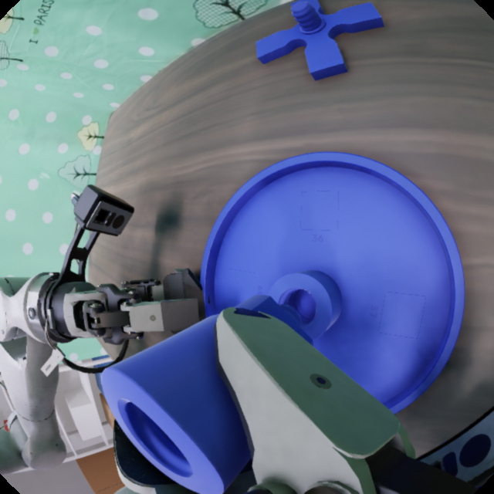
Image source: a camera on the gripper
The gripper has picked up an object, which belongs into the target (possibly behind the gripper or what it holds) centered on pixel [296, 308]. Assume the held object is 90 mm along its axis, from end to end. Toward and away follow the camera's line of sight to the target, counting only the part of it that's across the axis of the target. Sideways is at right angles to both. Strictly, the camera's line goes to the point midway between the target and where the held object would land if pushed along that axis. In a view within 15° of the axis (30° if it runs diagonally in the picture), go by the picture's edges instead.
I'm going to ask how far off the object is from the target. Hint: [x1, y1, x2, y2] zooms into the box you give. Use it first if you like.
[160, 190, 390, 420]
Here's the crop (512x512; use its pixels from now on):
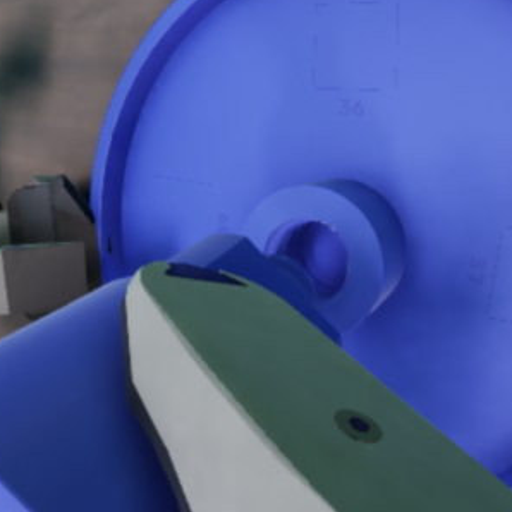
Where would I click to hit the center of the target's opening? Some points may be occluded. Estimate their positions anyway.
(304, 264)
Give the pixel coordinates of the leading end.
(279, 286)
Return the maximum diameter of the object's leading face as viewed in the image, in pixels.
73
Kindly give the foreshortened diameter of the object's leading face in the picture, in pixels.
63
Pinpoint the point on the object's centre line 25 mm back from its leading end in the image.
(235, 332)
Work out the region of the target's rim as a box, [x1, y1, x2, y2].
[262, 217, 349, 310]
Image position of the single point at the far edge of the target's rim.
(268, 283)
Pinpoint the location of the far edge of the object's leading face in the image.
(251, 300)
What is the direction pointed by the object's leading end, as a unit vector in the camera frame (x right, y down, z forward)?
[0.49, -0.10, 0.87]
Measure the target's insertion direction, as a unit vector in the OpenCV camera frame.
[0.60, 0.02, 0.80]
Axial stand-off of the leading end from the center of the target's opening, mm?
18 mm
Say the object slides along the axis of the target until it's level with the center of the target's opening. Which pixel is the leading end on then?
(309, 270)
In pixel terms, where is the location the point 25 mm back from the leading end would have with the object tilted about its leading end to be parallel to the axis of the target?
(221, 316)
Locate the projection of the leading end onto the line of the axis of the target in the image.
(273, 280)
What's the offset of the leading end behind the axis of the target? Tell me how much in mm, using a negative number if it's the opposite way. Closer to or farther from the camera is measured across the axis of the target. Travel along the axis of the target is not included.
-1
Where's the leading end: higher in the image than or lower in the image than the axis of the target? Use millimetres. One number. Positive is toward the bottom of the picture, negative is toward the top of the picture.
2
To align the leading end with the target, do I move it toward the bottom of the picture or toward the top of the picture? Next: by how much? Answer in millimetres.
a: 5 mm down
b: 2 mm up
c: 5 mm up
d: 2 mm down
b
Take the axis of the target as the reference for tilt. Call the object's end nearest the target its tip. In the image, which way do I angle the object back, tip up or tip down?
Tip down
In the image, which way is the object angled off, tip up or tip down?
Tip up
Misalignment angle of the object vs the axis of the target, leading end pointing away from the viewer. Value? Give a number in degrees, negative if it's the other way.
2
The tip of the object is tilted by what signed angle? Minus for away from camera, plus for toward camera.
-2°
